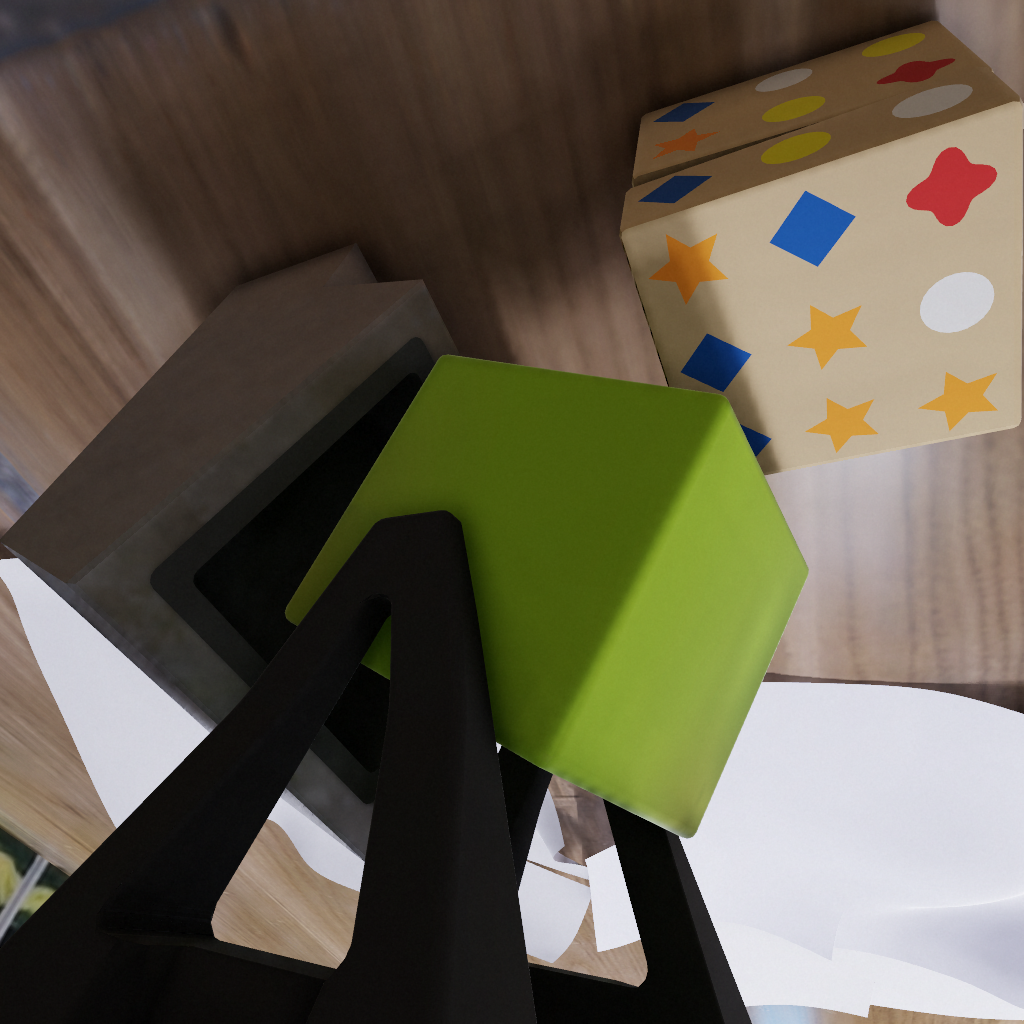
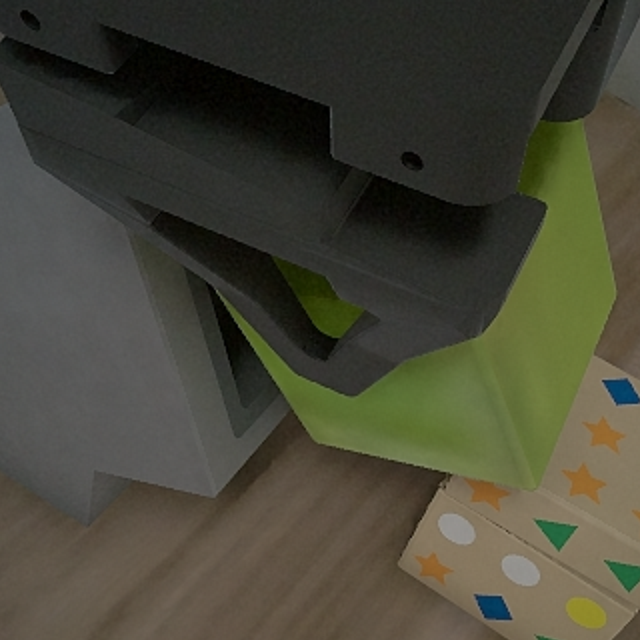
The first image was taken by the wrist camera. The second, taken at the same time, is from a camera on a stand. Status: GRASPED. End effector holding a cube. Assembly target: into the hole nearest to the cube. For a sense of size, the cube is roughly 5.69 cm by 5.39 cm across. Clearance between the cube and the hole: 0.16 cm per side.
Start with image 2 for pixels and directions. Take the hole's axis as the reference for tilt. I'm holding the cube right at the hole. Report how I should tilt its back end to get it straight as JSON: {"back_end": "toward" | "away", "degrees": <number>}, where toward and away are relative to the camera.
{"back_end": "away", "degrees": 5}
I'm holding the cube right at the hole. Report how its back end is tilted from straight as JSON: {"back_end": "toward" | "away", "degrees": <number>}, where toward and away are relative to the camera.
{"back_end": "toward", "degrees": 5}
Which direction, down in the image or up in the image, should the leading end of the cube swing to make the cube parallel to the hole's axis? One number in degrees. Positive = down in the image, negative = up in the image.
+1
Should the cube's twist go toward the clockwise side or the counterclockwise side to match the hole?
clockwise
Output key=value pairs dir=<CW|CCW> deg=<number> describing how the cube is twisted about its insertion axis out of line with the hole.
dir=CCW deg=18
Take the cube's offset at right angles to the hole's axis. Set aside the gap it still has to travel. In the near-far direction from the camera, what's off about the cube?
It's too far from the camera.
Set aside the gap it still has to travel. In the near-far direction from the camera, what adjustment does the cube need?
Move it nearer the camera.
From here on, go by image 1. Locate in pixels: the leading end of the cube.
[452, 547]
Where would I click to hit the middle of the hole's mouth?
[392, 577]
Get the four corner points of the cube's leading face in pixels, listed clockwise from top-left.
[439, 349], [573, 501], [462, 711], [276, 614]
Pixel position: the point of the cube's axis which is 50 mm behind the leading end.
[671, 631]
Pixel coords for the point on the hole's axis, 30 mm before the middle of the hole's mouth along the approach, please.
[501, 613]
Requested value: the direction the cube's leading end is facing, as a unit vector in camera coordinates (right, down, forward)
[-0.74, -0.23, 0.63]
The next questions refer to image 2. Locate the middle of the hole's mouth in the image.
[286, 234]
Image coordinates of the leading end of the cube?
[325, 277]
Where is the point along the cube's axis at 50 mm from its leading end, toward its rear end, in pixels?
[527, 301]
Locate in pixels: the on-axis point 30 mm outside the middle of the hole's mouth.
[405, 243]
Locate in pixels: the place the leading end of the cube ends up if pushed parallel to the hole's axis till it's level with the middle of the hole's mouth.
[295, 274]
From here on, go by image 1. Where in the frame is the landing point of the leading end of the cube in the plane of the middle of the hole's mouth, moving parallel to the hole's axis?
[425, 540]
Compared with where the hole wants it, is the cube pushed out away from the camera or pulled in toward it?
Pushed out
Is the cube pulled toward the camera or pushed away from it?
pushed
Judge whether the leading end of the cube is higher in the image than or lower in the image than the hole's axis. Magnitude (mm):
Higher, 9.0 mm
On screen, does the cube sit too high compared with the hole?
Yes
